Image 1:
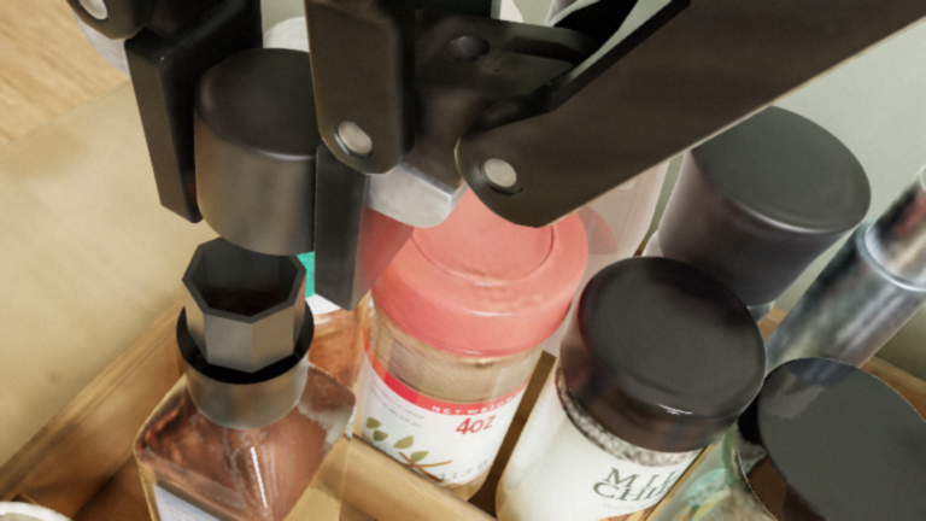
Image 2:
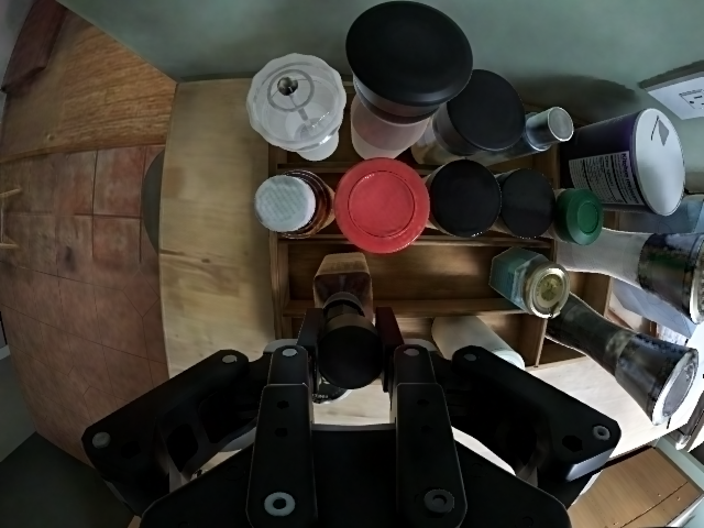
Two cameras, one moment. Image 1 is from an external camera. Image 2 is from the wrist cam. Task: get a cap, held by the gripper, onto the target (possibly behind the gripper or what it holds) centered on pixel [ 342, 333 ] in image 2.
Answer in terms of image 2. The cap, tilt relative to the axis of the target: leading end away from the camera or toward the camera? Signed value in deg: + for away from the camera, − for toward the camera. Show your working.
If it were straight, the cap would be seen about 25° from end-on
It's seen about 20° from end-on
Its back end leans 25 - 20 = 5° toward the camera, so its leading end points away from the camera
Answer: 5

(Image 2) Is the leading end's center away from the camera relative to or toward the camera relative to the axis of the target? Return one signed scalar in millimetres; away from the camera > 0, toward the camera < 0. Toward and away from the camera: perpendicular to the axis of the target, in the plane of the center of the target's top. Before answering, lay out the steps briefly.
Image 2: leading end at (349, 341), target at (342, 333)
Image 1: leading end at (279, 197), target at (246, 274)
Let g be the gap along the axis, d the offset away from image 2's camera, and s the offset to the right in image 2
s ≈ 3.8 mm
In image 2 it looks 3.4 mm out along the axis: 0.4 g + 0.92 d - 0.03 s = 3.4
In image 1 it looks 12.3 mm out along the axis: 0.62 g - 0.59 d - 0.52 s = 12.3
Solving: g = 18.9 mm, d = -4.4 mm
Answer: -4.4

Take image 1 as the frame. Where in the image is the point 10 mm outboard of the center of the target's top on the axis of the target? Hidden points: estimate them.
(244, 238)

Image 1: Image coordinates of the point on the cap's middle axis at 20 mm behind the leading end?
(289, 97)

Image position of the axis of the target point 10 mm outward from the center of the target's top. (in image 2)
(341, 341)

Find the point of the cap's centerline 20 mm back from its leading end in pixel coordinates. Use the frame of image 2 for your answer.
(350, 359)

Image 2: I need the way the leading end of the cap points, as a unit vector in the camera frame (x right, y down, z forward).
[-0.01, -0.10, 1.00]

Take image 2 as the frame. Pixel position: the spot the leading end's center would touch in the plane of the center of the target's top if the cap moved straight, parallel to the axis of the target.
(350, 325)

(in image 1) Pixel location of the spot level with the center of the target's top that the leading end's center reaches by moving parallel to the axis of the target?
(279, 269)

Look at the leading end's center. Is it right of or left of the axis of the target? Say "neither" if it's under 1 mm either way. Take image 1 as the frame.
right
